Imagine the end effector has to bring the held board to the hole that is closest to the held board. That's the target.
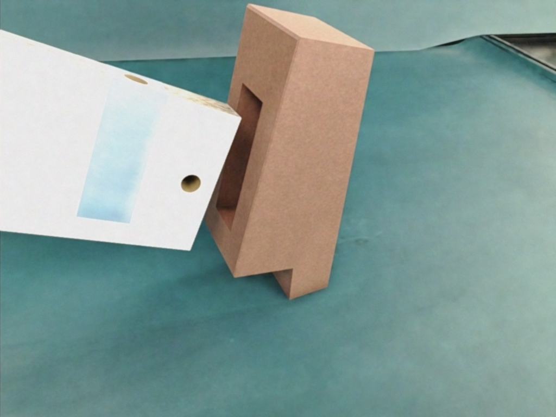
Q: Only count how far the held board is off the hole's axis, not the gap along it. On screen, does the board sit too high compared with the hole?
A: No
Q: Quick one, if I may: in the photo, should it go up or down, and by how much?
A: Up, 6 mm
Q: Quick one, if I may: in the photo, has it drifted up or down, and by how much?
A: Down, 6 mm
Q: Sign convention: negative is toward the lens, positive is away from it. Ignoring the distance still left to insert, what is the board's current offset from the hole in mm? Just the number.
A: -3
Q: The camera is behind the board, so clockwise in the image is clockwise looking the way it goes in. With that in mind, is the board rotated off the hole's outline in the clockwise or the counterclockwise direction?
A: It's rotated off in the counterclockwise direction.
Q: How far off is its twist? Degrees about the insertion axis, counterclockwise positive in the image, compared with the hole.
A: +6
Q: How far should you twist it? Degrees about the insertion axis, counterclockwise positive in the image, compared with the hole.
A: -6
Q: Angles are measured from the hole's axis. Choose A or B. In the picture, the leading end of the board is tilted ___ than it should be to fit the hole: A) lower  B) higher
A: A
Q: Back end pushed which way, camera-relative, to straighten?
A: Away from the camera.
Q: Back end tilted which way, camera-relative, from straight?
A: Toward the camera.
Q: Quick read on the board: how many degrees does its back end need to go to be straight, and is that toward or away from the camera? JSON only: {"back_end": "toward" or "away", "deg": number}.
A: {"back_end": "away", "deg": 2}
